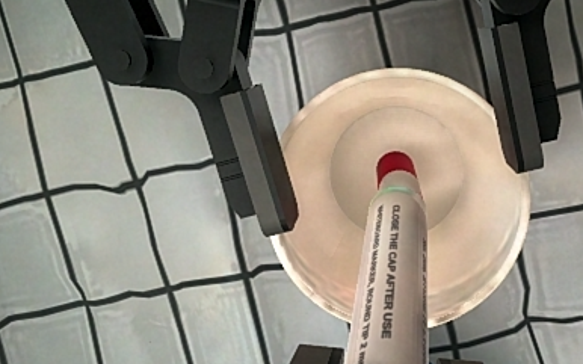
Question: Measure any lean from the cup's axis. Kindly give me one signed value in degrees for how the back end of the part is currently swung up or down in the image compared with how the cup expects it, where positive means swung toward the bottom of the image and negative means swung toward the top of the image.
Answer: +20°
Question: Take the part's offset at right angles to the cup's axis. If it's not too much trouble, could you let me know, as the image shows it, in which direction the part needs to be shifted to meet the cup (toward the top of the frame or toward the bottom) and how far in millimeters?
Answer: Toward the bottom of the frame, 5 mm
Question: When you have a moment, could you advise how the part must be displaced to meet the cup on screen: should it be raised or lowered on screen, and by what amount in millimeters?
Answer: Lowered, 5 mm
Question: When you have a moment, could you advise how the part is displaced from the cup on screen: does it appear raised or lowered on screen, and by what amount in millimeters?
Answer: Raised, 5 mm
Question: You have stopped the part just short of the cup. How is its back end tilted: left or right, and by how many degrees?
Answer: Left, 2°
